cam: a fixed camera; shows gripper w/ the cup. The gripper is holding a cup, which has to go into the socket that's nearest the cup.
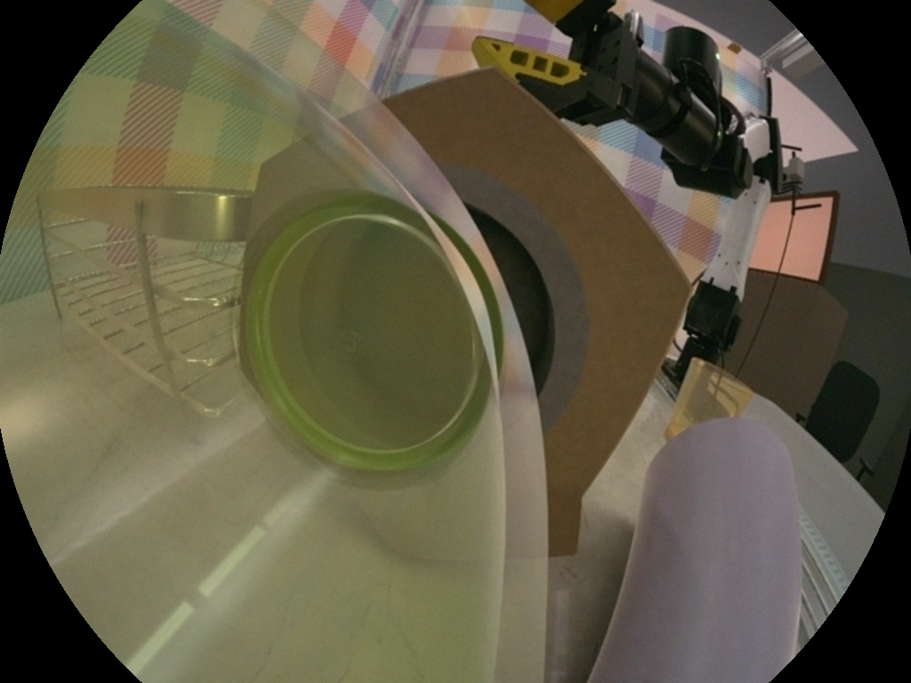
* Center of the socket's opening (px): [410, 337]
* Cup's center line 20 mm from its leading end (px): [297, 370]
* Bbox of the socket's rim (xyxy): [299, 193, 554, 454]
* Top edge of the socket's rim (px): [407, 193]
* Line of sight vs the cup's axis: 32°
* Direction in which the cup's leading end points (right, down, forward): [0.21, -0.23, 0.95]
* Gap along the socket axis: 12 mm
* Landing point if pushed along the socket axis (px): [383, 325]
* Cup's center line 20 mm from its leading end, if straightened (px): [298, 378]
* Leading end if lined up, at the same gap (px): [389, 354]
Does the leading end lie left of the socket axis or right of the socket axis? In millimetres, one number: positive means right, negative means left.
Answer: -7
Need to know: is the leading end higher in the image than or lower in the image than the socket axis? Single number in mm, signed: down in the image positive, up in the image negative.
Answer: -3
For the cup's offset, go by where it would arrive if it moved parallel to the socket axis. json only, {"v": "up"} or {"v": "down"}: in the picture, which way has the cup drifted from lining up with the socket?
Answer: {"v": "up"}
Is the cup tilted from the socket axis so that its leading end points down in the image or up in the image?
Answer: Down
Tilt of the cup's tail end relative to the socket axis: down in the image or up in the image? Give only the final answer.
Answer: Up
